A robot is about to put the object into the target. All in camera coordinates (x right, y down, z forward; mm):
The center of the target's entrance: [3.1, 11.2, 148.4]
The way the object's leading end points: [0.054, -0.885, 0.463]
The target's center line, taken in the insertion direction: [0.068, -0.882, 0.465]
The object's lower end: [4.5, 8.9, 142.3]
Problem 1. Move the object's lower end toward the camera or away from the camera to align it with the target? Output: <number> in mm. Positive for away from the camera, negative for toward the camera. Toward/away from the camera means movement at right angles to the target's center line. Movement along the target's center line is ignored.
6.4

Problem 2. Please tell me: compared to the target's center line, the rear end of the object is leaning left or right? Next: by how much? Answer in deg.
Right, 1°

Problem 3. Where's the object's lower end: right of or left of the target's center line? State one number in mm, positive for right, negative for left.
1.4
